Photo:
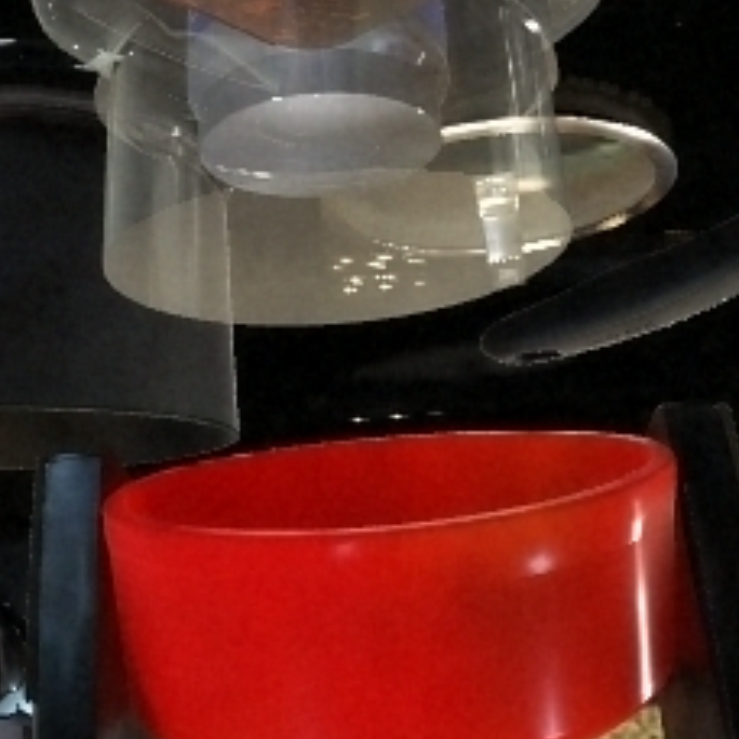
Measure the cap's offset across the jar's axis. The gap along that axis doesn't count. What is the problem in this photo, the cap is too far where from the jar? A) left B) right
B
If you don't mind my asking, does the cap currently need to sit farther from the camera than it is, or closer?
farther
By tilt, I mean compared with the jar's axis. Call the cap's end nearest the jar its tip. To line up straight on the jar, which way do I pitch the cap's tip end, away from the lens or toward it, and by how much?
Away from the lens, 15°
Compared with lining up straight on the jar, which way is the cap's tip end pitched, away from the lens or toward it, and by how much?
Toward the lens, 15°
